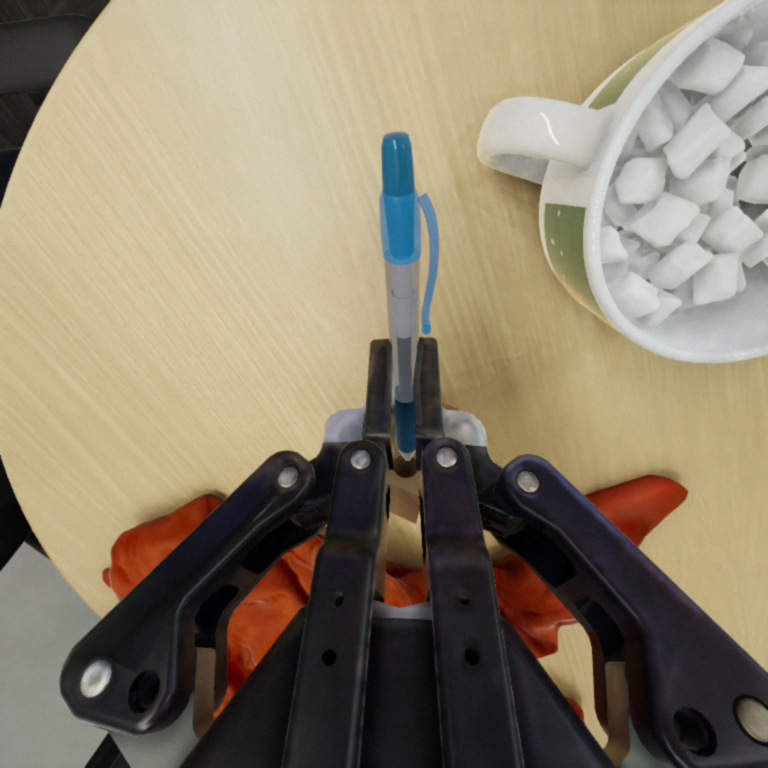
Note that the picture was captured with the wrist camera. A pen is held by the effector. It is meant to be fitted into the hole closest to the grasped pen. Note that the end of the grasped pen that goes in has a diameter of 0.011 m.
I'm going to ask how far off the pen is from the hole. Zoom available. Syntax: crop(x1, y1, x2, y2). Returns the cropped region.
crop(350, 400, 450, 500)
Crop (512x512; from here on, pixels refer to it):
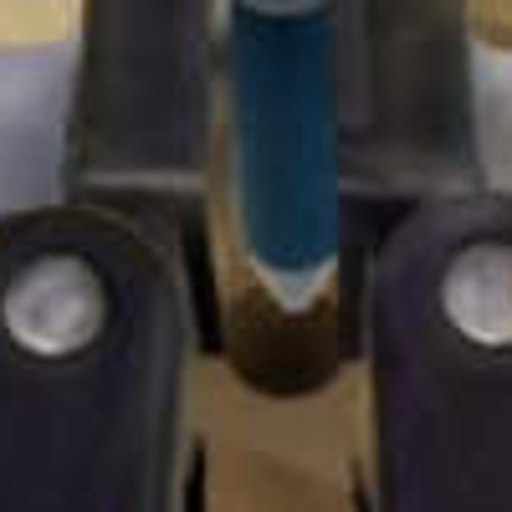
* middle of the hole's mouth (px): (284, 338)
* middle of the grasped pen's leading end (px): (295, 304)
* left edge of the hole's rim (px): (221, 326)
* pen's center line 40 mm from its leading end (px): (289, 61)
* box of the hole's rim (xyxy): [220, 281, 349, 398]
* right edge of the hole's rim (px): (348, 350)
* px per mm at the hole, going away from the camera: 9.2
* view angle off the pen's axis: 28°
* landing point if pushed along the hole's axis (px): (289, 339)
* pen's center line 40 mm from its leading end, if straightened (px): (336, 61)

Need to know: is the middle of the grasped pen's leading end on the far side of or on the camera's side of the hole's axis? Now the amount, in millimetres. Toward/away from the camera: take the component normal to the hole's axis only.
0.0 mm

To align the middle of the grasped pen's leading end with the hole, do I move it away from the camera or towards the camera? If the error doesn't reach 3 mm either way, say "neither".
neither

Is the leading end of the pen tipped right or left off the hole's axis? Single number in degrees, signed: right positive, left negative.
5
